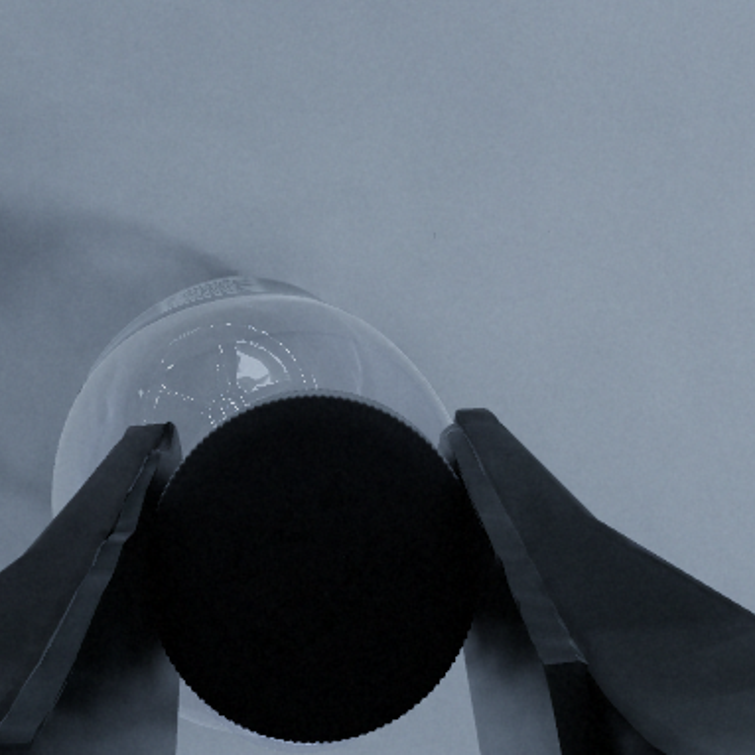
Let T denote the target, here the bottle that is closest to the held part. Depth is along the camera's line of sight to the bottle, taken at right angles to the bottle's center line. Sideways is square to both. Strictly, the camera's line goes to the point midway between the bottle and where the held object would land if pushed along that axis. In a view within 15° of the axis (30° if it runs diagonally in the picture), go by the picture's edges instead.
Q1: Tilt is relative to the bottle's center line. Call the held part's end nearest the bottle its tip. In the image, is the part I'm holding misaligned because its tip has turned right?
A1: Yes
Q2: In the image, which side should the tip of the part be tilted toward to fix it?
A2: Left
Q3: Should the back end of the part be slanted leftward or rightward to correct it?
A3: It should be slanted rightward.
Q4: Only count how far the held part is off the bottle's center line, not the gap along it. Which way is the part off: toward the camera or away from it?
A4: Toward the camera, 8.7 mm.
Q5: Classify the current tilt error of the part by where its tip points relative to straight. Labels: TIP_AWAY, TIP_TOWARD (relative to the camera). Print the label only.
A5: TIP_AWAY
